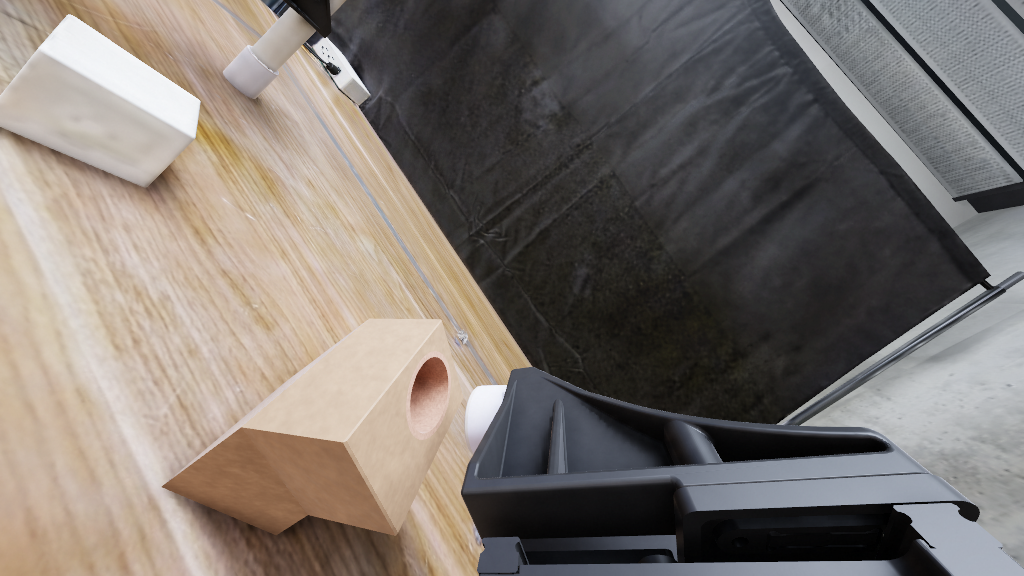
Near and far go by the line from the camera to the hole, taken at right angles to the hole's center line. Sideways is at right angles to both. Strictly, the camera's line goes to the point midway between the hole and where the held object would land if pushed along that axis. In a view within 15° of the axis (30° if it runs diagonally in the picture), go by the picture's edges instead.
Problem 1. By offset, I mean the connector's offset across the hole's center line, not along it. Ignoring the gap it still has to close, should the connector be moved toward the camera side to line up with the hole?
Yes

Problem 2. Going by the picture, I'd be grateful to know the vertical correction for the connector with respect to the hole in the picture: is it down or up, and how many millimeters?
Up, 10.3 mm

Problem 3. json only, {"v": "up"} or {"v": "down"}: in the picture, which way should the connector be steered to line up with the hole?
{"v": "up"}

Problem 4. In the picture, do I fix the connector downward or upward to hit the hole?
Fix it upward in the picture.

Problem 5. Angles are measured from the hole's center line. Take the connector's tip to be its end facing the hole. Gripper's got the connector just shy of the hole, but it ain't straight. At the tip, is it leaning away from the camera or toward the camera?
Away

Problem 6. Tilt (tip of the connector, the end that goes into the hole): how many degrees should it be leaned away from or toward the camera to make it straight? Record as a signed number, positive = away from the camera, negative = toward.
-4°

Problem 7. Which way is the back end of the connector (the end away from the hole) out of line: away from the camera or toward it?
Toward it

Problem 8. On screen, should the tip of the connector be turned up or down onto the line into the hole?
up

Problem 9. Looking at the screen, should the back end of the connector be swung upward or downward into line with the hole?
downward
